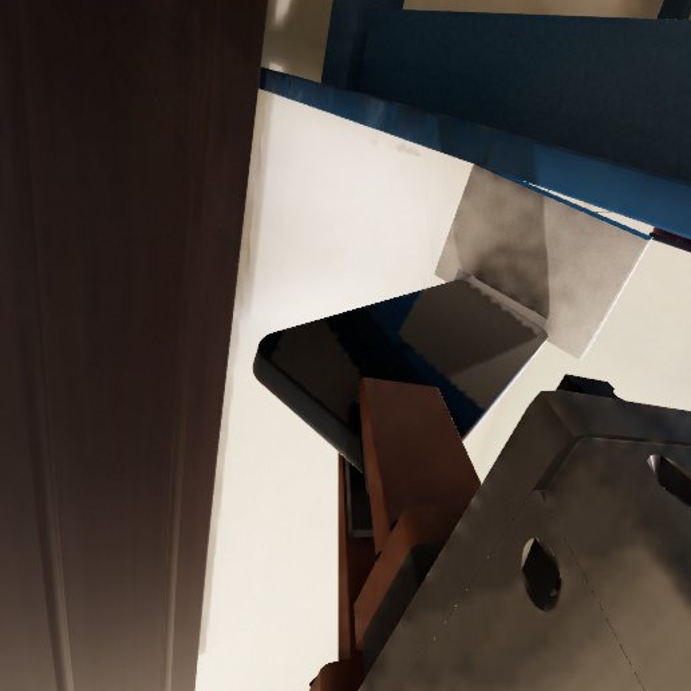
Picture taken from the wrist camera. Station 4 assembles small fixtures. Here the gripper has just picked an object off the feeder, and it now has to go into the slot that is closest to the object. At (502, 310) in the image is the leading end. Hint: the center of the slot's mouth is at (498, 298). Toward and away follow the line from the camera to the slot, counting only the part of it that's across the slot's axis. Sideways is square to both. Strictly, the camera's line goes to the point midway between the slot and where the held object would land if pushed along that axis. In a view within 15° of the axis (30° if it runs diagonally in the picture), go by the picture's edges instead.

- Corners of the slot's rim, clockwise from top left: (458, 267), (547, 318), (540, 331), (453, 281)
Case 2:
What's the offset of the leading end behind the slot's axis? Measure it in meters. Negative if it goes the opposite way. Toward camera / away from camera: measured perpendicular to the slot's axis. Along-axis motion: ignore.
-0.0003
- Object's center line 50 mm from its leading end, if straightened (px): (468, 328)
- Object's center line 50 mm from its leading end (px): (474, 326)
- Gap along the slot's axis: 0.0025 m
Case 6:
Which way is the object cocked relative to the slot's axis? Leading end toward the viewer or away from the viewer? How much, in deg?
Away, 4.4 deg
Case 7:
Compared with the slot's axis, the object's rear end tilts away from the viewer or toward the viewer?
Toward
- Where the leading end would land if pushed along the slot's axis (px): (504, 309)
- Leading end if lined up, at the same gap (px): (496, 299)
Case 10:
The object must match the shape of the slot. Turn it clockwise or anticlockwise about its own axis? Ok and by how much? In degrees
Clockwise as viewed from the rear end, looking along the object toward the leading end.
Anticlockwise, 3.5 deg
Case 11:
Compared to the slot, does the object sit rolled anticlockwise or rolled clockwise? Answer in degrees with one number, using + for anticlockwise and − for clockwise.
-3.5
